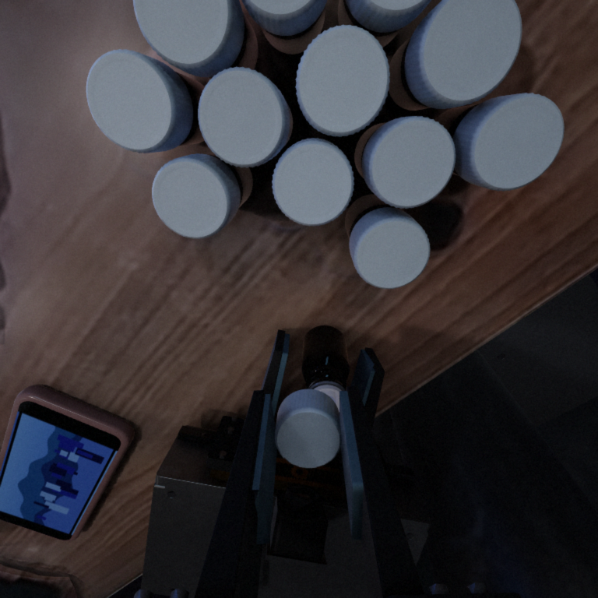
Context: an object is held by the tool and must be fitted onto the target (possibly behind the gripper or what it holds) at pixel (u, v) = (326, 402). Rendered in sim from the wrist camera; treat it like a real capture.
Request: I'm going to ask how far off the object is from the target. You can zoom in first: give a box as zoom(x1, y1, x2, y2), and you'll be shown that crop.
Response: zoom(250, 360, 360, 470)
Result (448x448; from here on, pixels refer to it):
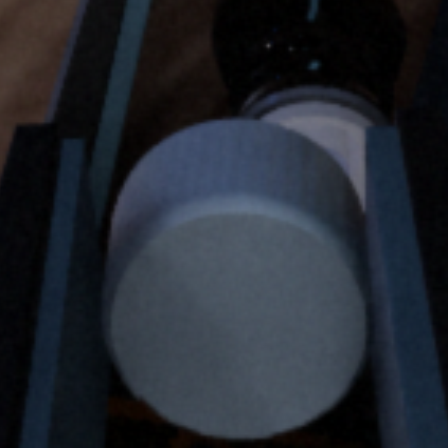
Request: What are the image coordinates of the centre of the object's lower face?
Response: [238, 233]
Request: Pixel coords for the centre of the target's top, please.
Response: [314, 172]
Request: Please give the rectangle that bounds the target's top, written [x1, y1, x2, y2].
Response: [239, 115, 390, 227]
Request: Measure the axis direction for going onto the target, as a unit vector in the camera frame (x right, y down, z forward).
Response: [0.04, -0.46, 0.89]
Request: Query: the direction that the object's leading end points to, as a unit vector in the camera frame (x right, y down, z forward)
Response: [0.03, -0.21, 0.98]
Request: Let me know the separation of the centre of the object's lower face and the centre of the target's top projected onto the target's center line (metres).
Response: 0.0091 m
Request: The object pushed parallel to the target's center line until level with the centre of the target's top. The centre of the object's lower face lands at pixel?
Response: [240, 171]
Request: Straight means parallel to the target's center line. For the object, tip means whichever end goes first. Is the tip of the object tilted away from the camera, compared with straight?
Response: Yes
